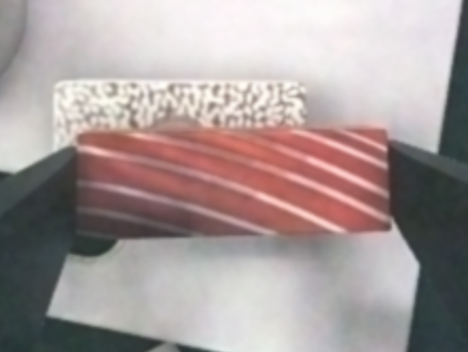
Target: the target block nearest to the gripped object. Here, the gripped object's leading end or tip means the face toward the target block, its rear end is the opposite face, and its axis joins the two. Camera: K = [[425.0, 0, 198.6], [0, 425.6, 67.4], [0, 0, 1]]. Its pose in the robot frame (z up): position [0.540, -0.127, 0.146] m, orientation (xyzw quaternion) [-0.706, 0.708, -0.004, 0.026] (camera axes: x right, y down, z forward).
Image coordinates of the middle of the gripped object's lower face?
(230, 173)
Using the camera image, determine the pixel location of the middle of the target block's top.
(179, 148)
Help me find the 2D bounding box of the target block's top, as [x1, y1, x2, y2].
[50, 80, 310, 218]
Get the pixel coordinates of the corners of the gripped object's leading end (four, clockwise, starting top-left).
(85, 128), (369, 123), (372, 218), (86, 226)
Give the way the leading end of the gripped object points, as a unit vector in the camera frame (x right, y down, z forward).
[-0.05, 0.05, 1.00]
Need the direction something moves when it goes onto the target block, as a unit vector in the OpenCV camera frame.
[0.03, 0.04, 1.00]
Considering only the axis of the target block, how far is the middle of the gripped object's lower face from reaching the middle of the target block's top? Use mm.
Can't tell exactly from nearly end-on: roughly 0 to 12 mm. A look from the side would help.
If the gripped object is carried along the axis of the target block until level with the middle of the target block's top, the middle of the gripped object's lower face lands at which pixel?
(229, 169)
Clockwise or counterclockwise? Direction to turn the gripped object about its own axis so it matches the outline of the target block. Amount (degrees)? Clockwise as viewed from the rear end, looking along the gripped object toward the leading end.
clockwise, 0.6°
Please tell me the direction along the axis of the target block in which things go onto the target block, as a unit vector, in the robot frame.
[0.00, 0.00, -1.00]
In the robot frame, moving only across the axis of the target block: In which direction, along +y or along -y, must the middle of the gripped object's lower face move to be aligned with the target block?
+y
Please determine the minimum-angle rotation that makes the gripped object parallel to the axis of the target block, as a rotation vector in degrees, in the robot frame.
[-4, 0, 0]
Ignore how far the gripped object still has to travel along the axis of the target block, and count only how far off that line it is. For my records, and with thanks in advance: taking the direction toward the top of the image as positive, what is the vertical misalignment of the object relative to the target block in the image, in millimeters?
-5.7 mm
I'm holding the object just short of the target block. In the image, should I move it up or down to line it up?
up
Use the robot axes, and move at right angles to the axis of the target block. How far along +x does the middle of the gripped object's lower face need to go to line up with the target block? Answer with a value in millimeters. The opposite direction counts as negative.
5.8
